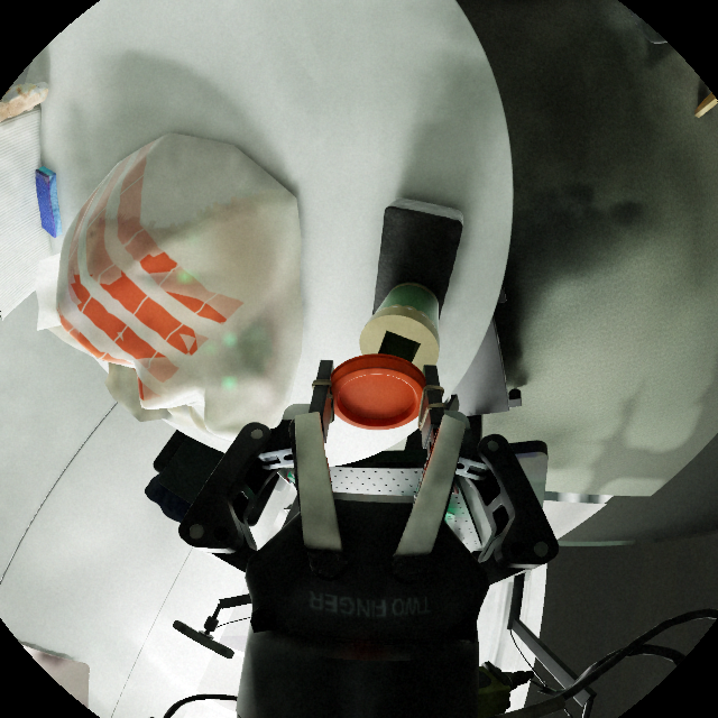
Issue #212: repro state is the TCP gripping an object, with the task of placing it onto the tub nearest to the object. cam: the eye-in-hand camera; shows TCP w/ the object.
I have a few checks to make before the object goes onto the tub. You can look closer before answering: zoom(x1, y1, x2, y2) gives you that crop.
zoom(320, 280, 500, 460)
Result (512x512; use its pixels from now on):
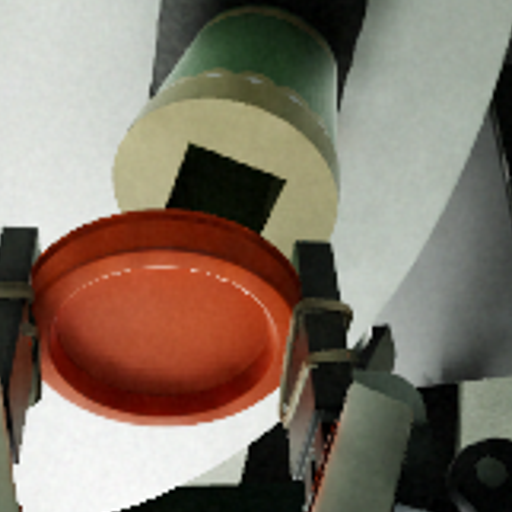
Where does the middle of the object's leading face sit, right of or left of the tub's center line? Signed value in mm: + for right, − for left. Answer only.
-3.7
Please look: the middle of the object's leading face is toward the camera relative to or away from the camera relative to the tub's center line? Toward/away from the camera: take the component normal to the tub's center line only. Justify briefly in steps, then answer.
Leading end at (162, 317), tub at (222, 198)
Gap along the axis ≈ 29.6 mm
Pushed straight on, it lands at (198, 213)
Its miss has a component of 21.3 px away from the camera
Scale that way ≈ 3.76 px/mm
Offset = 21.3 / 3.76 = 5.7 mm
Answer: Away
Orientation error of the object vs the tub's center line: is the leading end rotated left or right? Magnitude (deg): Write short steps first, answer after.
Leading end at (162, 317)
10 mm back along its center line: (161, 360)
If it were straight, that would be at (148, 358)
The difference has a component of 13.4 px right
At about 5.8 px/mm, that's 13.4 / 5.8 = 2.3 mm
Its rear end leans asin(2.3 / 10) = 13° that way, so its leading end points left
Answer: Left, 13°
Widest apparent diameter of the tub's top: 230 px
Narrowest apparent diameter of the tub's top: 177 px
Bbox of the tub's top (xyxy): [111, 98, 338, 283]
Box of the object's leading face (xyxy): [20, 207, 306, 403]
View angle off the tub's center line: 40°
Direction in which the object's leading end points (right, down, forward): [0.06, -0.67, 0.74]
